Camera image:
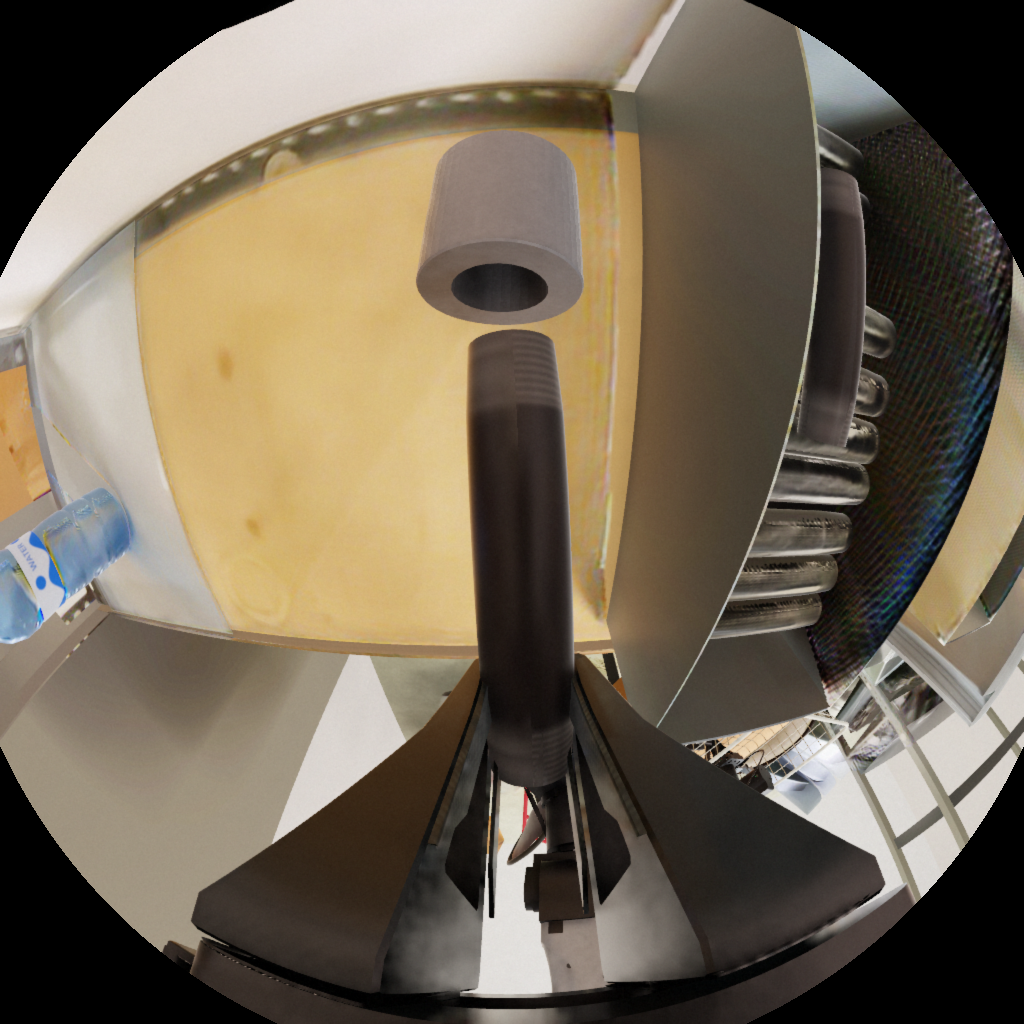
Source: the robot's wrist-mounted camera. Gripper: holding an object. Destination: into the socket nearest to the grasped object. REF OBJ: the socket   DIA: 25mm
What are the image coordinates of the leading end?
x=511, y=348

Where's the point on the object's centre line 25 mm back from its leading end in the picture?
x=516, y=458

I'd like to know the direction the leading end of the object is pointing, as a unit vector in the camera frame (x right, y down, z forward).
[-0.05, -1.00, 0.01]

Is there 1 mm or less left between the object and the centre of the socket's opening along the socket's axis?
No

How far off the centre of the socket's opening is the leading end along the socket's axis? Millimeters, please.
20.8 mm

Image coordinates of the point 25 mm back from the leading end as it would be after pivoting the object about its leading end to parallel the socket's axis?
x=507, y=458

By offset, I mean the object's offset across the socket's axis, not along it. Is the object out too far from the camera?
No

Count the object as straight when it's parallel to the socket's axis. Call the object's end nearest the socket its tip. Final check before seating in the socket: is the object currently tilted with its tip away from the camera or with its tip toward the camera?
It is tilted with its tip 1.7° away from the camera.

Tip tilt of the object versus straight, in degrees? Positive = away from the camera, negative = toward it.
+1.7°

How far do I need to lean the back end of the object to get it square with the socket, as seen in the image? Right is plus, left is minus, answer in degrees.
-4.4°
